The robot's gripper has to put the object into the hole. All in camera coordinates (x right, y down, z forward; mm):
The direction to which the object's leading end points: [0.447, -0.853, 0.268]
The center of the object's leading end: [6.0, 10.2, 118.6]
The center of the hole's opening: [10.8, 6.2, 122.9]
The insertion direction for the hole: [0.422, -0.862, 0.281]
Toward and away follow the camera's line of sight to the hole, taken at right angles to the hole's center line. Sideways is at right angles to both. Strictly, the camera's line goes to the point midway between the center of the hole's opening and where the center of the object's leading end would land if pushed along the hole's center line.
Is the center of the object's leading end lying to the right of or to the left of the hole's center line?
left
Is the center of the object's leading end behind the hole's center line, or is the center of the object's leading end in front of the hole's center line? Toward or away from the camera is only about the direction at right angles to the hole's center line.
in front
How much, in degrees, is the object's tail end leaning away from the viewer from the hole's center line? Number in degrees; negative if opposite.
+1
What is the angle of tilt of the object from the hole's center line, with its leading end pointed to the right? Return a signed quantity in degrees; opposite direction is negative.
+2
